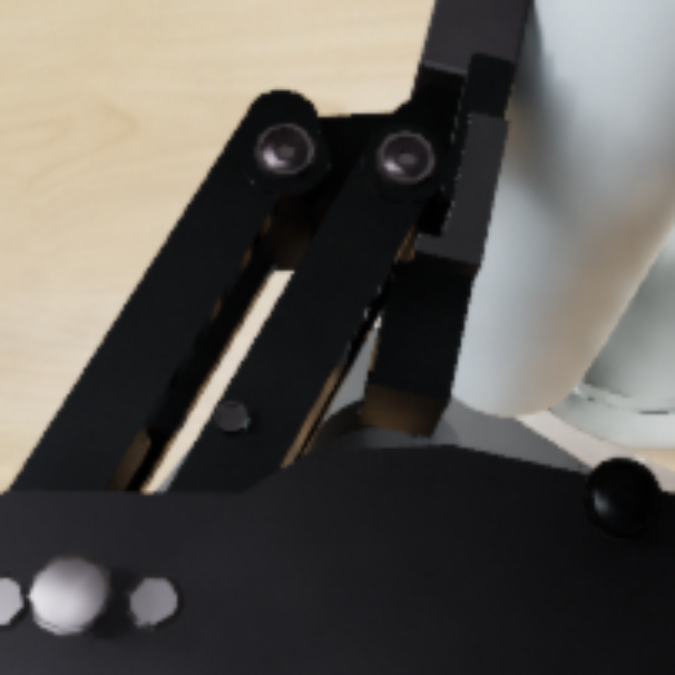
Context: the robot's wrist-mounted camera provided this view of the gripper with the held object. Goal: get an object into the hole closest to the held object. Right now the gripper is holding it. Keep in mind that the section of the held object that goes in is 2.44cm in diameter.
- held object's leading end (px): [505, 340]
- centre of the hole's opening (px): [388, 473]
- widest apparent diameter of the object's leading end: 169 px
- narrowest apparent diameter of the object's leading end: 152 px
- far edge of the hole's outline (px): [417, 401]
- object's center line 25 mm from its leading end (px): [540, 262]
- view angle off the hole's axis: 19°
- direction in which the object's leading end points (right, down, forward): [-0.20, 0.45, 0.87]
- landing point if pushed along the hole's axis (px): [440, 481]
